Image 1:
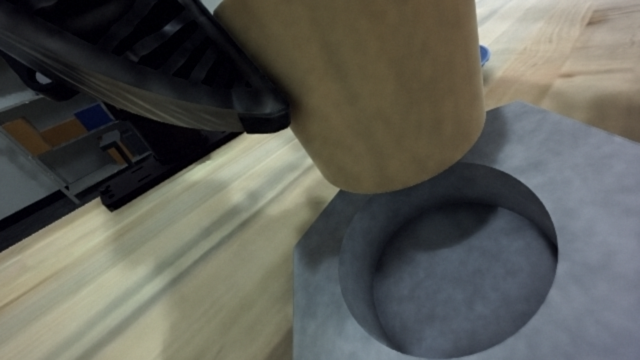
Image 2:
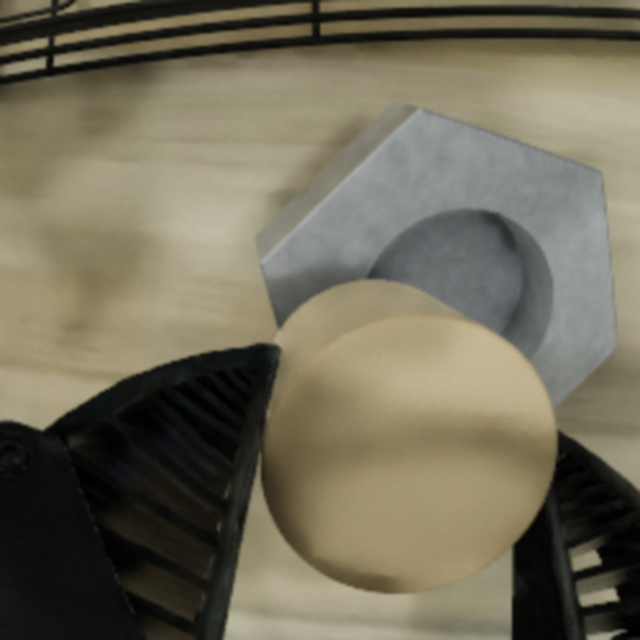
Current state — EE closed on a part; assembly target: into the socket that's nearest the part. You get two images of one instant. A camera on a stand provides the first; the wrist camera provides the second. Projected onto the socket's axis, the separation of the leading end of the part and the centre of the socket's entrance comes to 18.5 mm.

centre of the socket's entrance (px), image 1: (419, 238)
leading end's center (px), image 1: (390, 132)
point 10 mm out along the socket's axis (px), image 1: (404, 220)
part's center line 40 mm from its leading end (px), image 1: (344, 16)
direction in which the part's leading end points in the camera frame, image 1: [0.47, 0.66, 0.59]
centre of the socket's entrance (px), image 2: (460, 311)
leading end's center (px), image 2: (371, 386)
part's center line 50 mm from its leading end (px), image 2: (409, 453)
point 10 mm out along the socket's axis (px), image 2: (471, 323)
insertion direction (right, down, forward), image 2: [-0.19, -0.30, 0.93]
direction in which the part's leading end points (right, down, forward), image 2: [-0.13, -0.11, 0.98]
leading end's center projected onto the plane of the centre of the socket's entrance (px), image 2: (358, 358)
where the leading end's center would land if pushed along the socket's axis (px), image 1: (413, 165)
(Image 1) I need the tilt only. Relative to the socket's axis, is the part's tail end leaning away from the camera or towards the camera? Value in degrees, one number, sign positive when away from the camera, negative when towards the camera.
-6
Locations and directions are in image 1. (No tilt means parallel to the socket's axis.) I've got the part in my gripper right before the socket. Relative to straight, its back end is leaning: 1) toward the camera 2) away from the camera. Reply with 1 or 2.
1
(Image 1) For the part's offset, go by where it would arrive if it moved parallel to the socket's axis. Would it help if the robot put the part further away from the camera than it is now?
No
